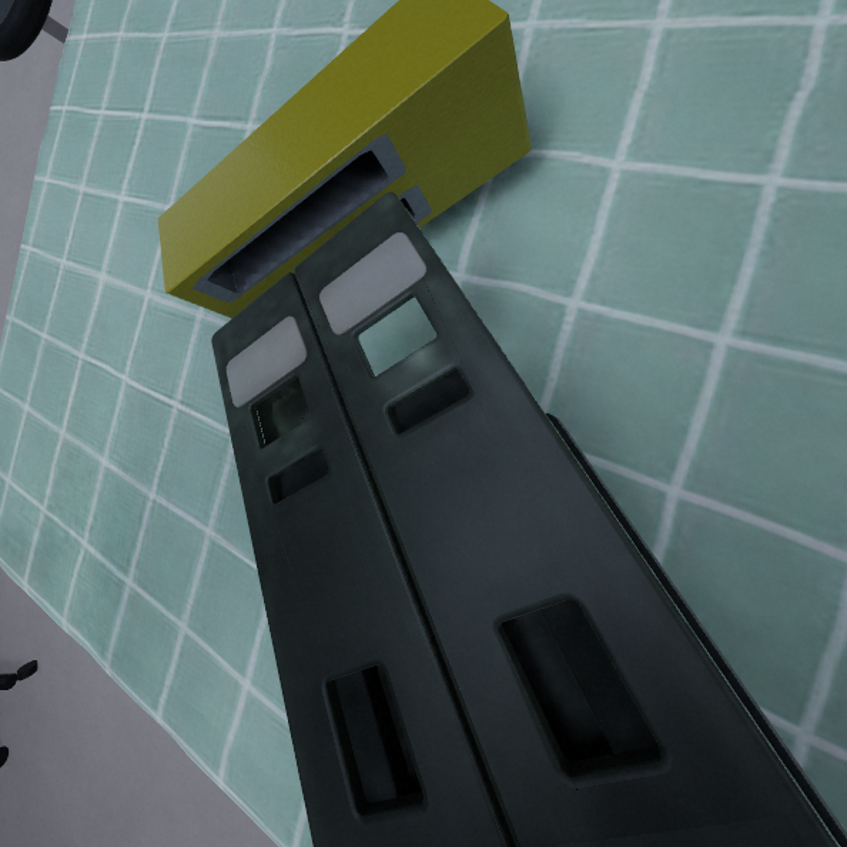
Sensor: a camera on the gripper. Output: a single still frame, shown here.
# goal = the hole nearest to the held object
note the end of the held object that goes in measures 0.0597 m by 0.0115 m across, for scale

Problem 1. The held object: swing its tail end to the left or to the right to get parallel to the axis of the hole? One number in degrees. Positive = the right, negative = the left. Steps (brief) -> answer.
Leading end at (303, 276)
50 mm back along its center line: (385, 481)
If it were straight, that would be at (379, 484)
The difference has a component of 6.6 px to the right
At about 5.59 px/mm, that's 6.6 / 5.59 = 1.2 mm
Its tail end leans asin(1.2 / 50) = 1° that way, so its leading end points to the left
Answer: -1

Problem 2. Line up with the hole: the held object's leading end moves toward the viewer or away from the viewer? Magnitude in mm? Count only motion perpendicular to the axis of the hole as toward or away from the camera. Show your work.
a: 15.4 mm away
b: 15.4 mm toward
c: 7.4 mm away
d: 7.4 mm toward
Leading end at (303, 276), hole at (295, 230)
Gap along the axis ≈ 22.9 mm
Pushed straight in, it lands at (281, 215)
Its miss has a component of 18.9 px toward the viewer
Scale that way ≈ 2.56 px/mm
Offset = 18.9 / 2.56 = 7.4 mm
Answer: c

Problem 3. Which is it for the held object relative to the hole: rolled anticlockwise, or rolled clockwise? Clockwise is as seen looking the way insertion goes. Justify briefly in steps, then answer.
Across its leading end, its midline runs from (224, 339) to (399, 199)
Matched to the hole, that would run from (220, 338) to (402, 202)
So it's rolled about 3° anticlockwise
Answer: Anticlockwise

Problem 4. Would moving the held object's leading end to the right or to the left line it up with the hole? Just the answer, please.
Right
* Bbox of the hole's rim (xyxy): [204, 147, 391, 294]
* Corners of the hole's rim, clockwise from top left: (204, 278), (369, 147), (391, 179), (238, 294)
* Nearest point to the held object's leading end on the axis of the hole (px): (318, 289)
